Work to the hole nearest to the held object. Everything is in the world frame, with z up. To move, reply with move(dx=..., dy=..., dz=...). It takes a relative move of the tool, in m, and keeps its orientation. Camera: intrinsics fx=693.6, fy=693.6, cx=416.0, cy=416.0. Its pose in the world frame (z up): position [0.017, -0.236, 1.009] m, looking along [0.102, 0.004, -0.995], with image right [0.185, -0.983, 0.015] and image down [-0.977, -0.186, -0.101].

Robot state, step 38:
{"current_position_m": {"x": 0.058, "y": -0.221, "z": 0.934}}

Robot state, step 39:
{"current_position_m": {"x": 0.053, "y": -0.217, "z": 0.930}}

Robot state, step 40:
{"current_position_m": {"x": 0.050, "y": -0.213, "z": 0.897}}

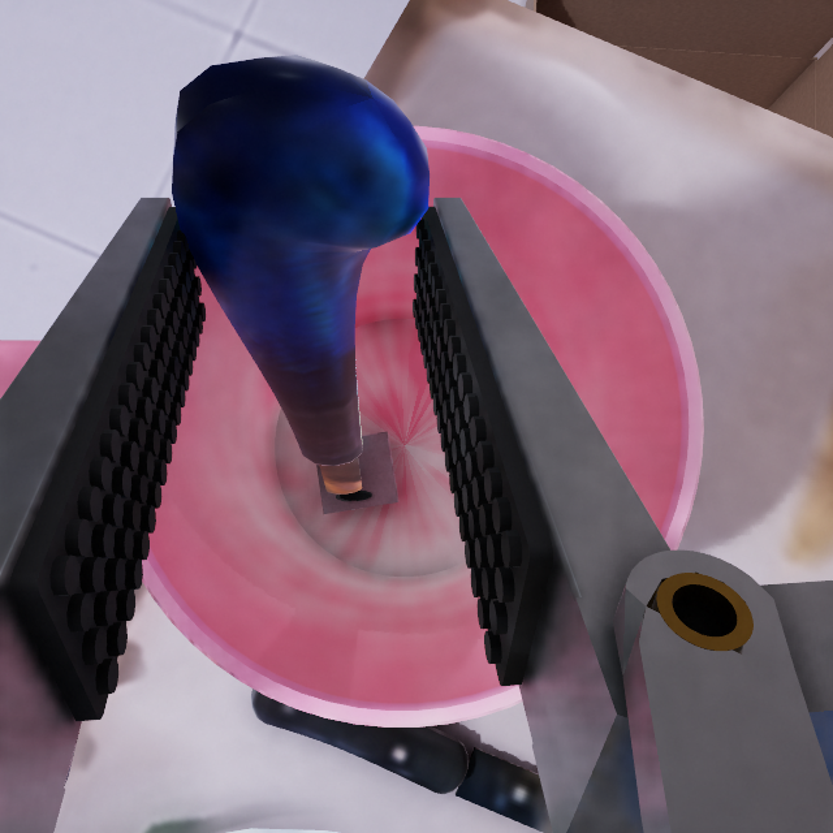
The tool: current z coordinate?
0.897 m
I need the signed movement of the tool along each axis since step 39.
{"x": -0.003, "y": 0.004, "z": -0.033}
